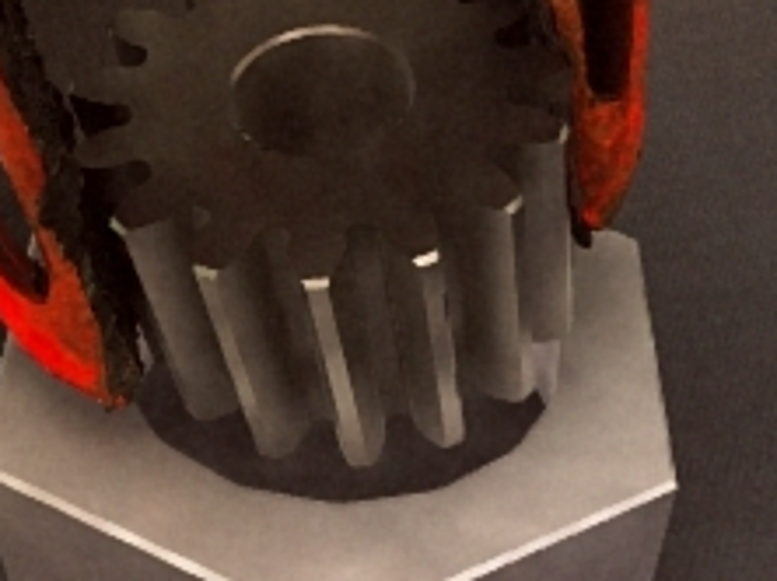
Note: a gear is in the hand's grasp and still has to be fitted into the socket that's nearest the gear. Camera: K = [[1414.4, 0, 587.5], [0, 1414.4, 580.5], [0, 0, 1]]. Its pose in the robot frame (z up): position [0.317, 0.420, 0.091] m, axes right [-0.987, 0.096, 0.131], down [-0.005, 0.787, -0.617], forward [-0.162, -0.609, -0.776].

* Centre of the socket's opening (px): [343, 337]
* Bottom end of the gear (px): [362, 291]
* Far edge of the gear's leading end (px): [358, 138]
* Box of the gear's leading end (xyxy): [148, 139, 574, 468]
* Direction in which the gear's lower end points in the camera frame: [0.00, 0.49, 0.87]
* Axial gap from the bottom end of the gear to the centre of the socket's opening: 4.5 mm
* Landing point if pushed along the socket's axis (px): [362, 326]
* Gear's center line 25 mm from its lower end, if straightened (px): [364, 65]
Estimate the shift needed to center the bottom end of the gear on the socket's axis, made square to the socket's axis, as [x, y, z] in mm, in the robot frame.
[1.9, 1.8, 0.0]
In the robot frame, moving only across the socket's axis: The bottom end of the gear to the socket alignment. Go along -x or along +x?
+x
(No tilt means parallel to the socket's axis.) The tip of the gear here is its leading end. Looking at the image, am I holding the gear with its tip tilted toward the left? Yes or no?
No
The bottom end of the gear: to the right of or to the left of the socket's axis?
Right
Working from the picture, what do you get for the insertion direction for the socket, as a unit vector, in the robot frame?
[0.00, 0.00, -1.00]
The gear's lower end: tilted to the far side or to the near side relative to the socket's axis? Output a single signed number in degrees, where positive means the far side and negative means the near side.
8
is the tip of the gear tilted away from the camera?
yes
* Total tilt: 12°
